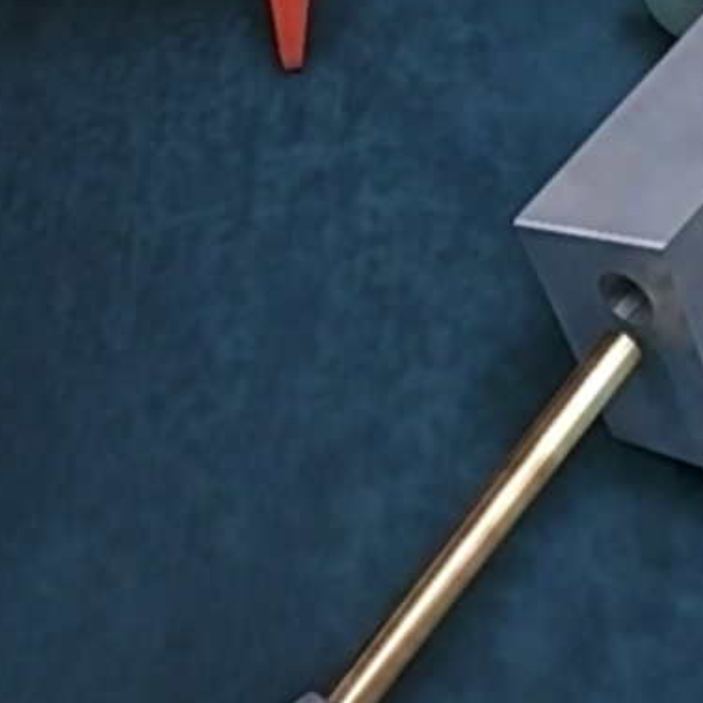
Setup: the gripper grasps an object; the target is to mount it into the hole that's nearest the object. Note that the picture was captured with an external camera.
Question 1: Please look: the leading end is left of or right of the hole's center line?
right

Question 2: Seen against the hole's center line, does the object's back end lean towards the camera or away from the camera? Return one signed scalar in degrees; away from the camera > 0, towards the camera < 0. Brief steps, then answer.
If it were straight, the object would be seen about 62° from end-on
It's seen about 63° from end-on
Its back end leans 63 - 62 = 1° away from the camera, so its leading end points towards the camera
So: 1

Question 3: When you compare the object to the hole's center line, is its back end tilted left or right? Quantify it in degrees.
right, 4°

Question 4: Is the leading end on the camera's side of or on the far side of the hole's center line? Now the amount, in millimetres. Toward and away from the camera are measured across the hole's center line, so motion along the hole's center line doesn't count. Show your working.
Leading end at [628, 338], hole at [626, 299]
Gap along the axis ≈ 1.3 mm
Pushed straight in, it lands at [637, 327]
Its miss has a component of 13.6 px away from the camera
Scale that way ≈ 5.65 px/mm
Offset = 13.6 / 5.65 = 2.4 mm
So: far side, 2.4 mm
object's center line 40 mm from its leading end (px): [368, 675]
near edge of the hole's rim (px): [638, 284]
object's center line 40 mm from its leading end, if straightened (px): [346, 656]
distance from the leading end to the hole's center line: 3.5 mm
